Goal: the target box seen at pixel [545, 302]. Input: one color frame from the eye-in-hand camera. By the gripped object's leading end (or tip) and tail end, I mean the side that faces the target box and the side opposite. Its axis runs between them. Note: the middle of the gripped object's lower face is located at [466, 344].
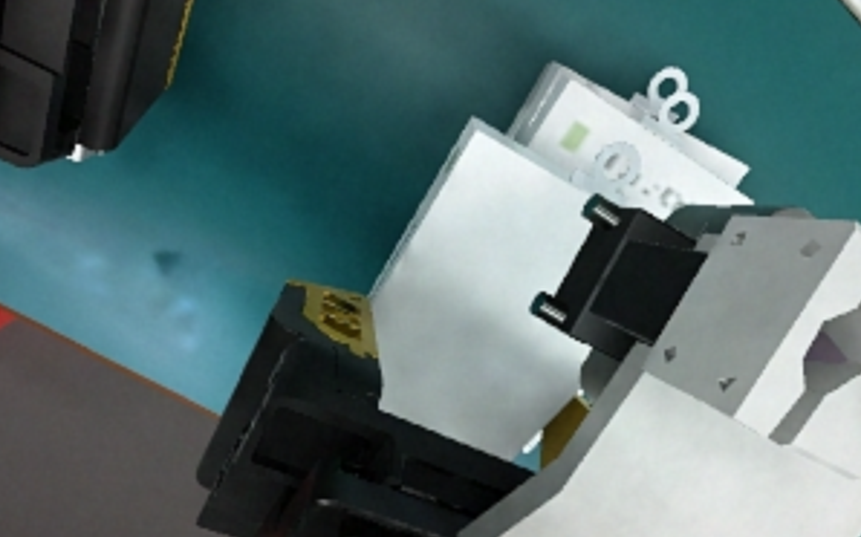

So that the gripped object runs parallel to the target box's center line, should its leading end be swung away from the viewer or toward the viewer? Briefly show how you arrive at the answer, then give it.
Leading end at [466, 344]
10 mm back along its center line: [468, 361]
If it were straight, that would be at [468, 359]
The difference has a component of 2.2 px away from the viewer
At about 2.49 px/mm, that's 2.2 / 2.49 = 0.9 mm
Its tail end leans asin(0.9 / 10) = 5° that way, so its leading end points toward the viewer
=> away
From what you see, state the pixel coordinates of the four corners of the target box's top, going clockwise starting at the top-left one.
[571, 75], [757, 202], [528, 455], [372, 383]
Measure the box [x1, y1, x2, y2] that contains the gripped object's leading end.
[293, 115, 686, 485]
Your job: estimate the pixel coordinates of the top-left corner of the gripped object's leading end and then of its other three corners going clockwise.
[472, 115], [686, 242], [462, 485], [293, 424]
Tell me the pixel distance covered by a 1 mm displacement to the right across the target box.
2.7
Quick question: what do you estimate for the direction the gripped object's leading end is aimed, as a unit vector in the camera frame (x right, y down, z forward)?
[0.00, -0.61, 0.79]
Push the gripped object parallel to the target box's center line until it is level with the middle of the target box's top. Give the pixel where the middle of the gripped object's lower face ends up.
[463, 315]
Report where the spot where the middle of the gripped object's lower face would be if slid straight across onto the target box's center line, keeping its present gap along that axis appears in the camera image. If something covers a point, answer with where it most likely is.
[556, 330]
